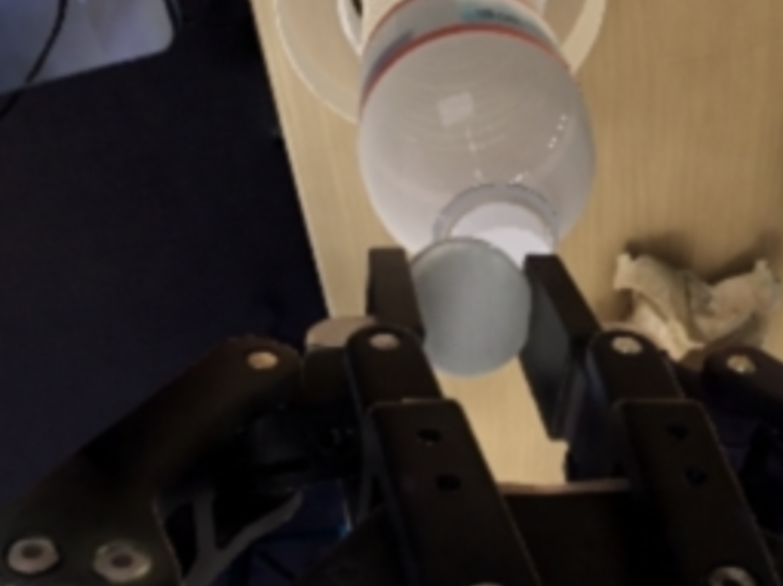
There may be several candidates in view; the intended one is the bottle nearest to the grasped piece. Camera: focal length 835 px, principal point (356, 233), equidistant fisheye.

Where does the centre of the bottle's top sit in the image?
(501, 269)
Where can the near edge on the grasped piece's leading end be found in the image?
(443, 238)
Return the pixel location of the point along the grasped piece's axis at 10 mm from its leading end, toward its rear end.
(468, 311)
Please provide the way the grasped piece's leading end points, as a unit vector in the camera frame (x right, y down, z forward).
[-0.04, -0.08, 1.00]
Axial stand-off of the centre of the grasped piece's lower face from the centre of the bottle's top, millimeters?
8.3 mm
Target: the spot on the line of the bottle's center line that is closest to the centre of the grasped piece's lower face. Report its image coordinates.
(506, 294)
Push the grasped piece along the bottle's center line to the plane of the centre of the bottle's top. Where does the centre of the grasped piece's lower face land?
(456, 278)
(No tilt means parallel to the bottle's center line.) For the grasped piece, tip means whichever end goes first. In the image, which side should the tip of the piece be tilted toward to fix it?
Right
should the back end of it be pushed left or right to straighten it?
left
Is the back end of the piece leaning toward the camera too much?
Yes
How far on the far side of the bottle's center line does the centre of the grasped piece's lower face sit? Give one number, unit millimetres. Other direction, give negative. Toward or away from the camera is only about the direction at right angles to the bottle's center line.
0.5
